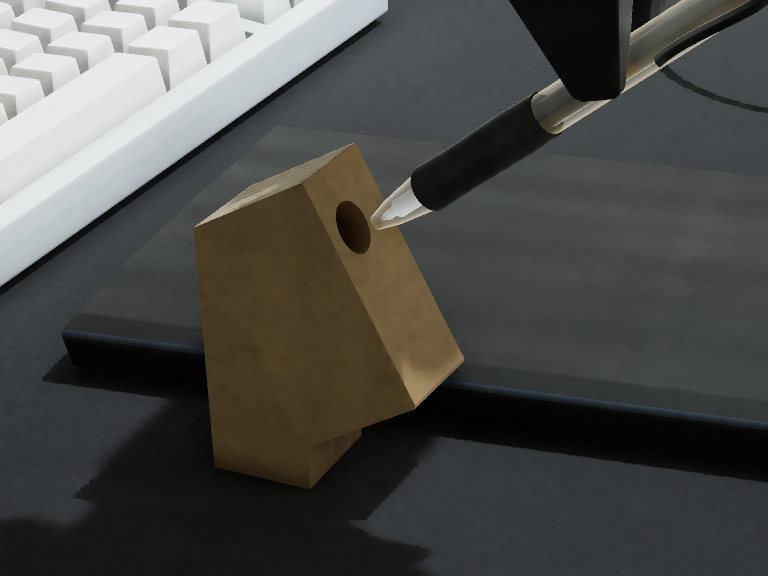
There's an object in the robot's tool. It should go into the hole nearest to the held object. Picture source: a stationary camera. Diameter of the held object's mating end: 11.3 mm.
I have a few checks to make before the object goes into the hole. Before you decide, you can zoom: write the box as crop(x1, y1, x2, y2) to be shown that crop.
crop(290, 70, 530, 310)
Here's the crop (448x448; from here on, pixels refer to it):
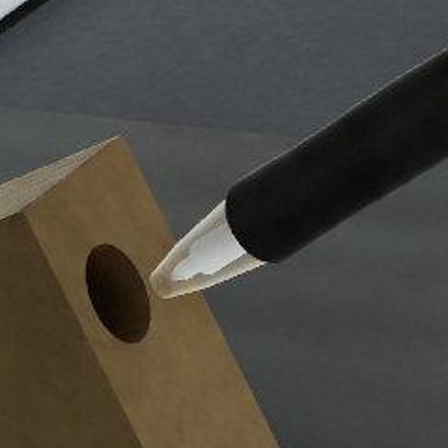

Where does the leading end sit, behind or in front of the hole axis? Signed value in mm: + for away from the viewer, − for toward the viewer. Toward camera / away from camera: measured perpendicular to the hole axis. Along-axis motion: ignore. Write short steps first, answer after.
Leading end at [160, 285], hole at [118, 293]
Gap along the axis ≈ 3.1 mm
Pushed straight in, it lands at [140, 293]
Its miss has a component of 21.3 px away from the viewer
Scale that way ≈ 4.33 px/mm
Offset = 21.3 / 4.33 = 4.9 mm
Answer: 4.9

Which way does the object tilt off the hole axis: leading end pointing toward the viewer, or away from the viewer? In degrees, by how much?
5° away

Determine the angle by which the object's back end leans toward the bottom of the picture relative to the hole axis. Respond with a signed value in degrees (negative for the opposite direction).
-9
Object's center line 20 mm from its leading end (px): [273, 213]
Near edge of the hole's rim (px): [91, 304]
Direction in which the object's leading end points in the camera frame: [-0.68, 0.42, 0.60]
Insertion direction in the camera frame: [-0.79, 0.30, 0.53]
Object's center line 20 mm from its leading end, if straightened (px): [291, 233]
